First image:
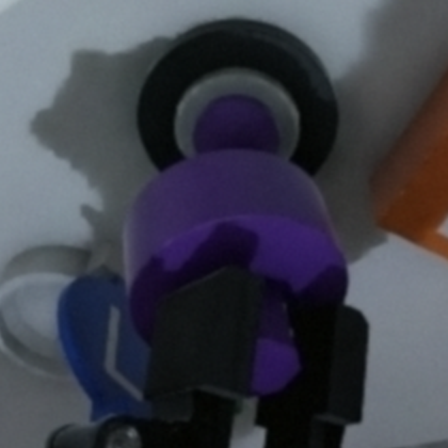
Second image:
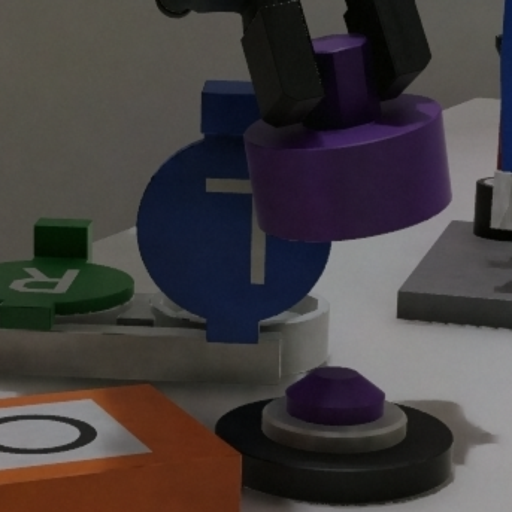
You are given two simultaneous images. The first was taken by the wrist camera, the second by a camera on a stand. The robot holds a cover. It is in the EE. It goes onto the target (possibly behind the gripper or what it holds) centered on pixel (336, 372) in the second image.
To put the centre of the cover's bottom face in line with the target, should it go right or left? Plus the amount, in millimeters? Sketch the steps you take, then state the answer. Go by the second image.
Leading end at (354,209), target at (336,372)
Gap along the axis ≈ 33.3 mm
Pushed straight on, it lands at (347,374)
Its miss has a component of 11.0 px right
Scale that way ≈ 5.03 px/mm
Offset = 11.0 / 5.03 = 2.2 mm
=> 2.2 mm left

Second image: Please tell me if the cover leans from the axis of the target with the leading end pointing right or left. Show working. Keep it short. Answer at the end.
Leading end at (354,209)
30 mm back along its center line: (333,58)
If it were straight, that would be at (361,53)
The difference has a component of 27.4 px left
At about 5.32 px/mm, that's 27.4 / 5.32 = 5.2 mm
Its rear end leans asin(5.2 / 30) = 10° that way, so its leading end points right
=> Right

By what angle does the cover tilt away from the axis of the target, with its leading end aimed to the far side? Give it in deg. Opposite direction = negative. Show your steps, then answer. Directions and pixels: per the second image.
If it were straight, the cover would be seen about 79° from end-on
It's seen about 73° from end-on
Its rear end leans 79 - 73 = 6° to the near side, so its leading end points to the far side
=> 6
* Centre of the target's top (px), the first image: (235,149)
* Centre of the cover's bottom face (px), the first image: (225,232)
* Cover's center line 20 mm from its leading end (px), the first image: (242,310)
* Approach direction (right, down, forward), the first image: [0.08, -0.57, 0.82]
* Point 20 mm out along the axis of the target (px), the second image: (340,275)
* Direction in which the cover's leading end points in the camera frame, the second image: [0.15, 0.92, 0.36]
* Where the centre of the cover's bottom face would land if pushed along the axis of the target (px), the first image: (232,140)

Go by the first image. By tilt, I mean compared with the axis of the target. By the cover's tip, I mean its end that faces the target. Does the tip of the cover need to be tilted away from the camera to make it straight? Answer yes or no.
yes

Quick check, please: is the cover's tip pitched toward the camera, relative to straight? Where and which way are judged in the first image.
Yes

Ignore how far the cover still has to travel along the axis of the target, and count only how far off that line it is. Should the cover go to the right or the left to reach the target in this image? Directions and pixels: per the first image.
The right
